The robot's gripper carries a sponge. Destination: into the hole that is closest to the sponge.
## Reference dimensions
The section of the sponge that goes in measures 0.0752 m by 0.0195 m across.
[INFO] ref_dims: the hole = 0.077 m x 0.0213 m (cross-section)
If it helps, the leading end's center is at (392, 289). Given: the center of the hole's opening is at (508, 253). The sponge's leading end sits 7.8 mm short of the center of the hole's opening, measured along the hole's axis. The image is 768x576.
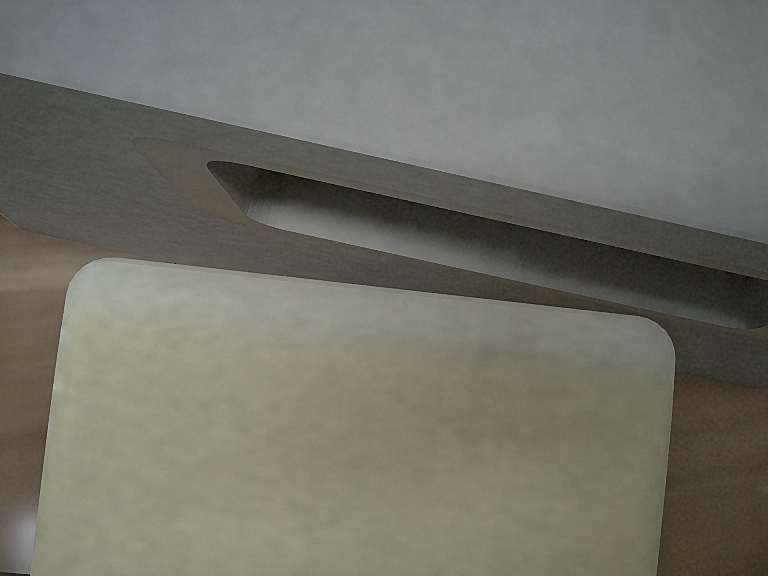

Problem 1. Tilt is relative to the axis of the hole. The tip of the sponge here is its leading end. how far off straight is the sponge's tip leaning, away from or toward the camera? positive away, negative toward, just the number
-12°

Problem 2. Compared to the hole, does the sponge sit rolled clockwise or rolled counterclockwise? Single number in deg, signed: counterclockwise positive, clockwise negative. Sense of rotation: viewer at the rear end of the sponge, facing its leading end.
-2

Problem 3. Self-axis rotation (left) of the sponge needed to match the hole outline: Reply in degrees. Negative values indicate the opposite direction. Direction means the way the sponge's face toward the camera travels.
+2
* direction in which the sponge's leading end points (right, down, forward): [0.11, -0.99, 0.05]
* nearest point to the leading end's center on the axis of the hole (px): (498, 311)
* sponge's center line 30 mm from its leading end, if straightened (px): (341, 533)
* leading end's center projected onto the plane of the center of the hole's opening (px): (404, 232)
